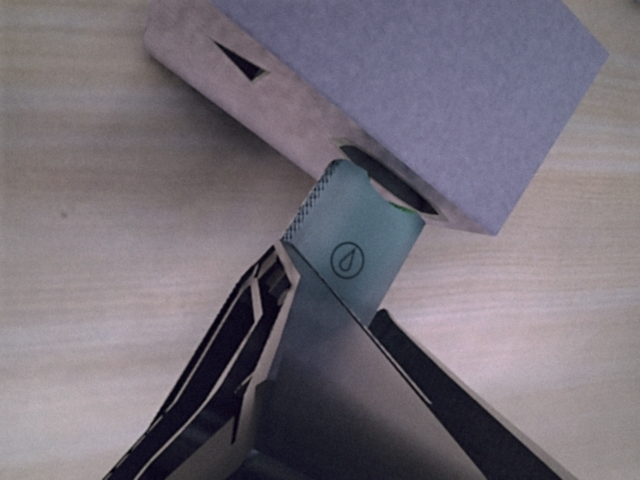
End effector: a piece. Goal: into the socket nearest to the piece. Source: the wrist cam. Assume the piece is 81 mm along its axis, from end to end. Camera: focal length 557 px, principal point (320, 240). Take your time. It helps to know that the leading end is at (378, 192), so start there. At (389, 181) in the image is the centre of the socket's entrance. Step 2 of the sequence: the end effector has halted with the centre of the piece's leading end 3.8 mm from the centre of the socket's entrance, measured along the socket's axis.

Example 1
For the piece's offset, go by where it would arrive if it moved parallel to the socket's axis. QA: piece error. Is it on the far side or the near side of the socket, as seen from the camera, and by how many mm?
Near side, 1.6 mm
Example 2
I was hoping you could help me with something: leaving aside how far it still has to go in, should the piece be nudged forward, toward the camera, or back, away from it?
back
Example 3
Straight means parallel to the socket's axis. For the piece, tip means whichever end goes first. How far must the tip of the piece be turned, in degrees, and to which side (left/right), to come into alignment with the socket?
2 degrees, right
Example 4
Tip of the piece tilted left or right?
Left
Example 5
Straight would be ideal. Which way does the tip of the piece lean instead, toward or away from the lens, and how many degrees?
Away from the lens, 5°
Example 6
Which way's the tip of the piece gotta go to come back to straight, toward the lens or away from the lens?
Toward
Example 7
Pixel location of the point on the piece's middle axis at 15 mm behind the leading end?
(342, 252)
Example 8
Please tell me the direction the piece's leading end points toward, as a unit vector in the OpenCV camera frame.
[0.52, -0.84, 0.18]
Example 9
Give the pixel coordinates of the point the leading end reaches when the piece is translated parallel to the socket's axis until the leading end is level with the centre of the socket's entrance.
(387, 178)
